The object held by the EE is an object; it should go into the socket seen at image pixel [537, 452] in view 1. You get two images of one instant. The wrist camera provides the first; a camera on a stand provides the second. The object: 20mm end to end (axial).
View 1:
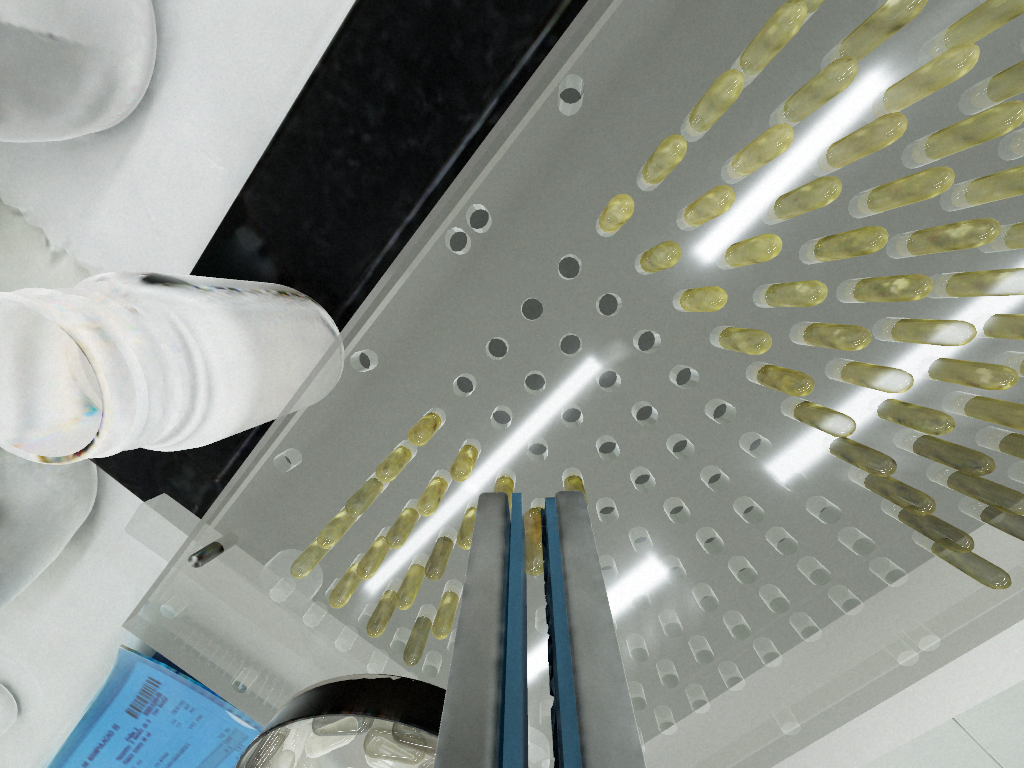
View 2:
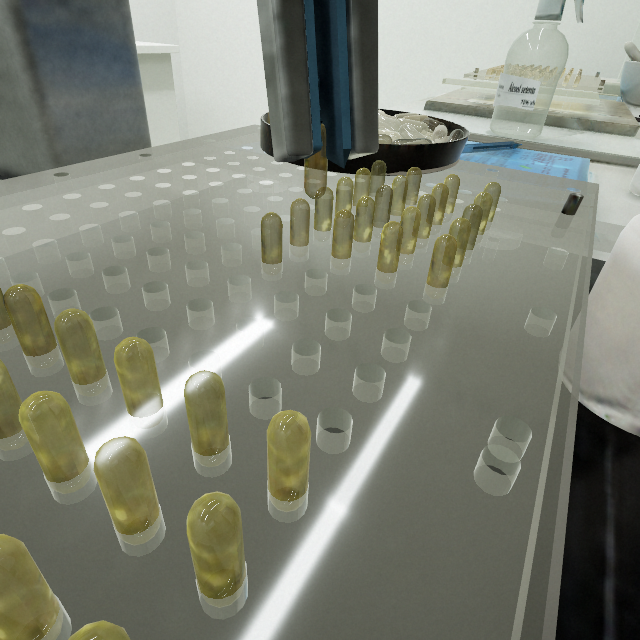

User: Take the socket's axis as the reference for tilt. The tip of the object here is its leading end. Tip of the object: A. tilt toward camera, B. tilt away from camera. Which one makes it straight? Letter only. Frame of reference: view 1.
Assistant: B
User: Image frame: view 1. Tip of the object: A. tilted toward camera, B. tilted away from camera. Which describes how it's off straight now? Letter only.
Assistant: A
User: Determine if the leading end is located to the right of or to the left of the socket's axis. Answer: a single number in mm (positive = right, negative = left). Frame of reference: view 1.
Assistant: 0
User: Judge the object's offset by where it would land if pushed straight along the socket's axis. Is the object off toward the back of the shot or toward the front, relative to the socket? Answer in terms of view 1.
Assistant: Toward the back
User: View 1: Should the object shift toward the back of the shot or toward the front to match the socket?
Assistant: Toward the front
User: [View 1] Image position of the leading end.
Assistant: (534, 512)
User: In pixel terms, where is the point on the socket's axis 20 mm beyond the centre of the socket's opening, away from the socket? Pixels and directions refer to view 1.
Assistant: (536, 485)
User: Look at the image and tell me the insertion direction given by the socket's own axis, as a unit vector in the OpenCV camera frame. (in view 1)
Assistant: [0.08, -0.22, 0.97]
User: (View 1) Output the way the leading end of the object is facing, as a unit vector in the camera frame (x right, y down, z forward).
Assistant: [0.07, -0.27, 0.96]
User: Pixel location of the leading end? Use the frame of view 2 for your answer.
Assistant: (315, 198)
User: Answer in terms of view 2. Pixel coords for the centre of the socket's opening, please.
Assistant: (316, 273)
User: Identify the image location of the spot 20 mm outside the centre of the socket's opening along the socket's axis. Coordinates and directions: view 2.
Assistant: (320, 205)
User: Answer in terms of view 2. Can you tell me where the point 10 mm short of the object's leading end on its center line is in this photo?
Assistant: (316, 161)
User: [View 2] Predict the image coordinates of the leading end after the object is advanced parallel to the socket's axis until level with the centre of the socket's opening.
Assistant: (312, 260)
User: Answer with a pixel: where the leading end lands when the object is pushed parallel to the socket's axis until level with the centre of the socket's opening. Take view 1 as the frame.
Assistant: (535, 478)
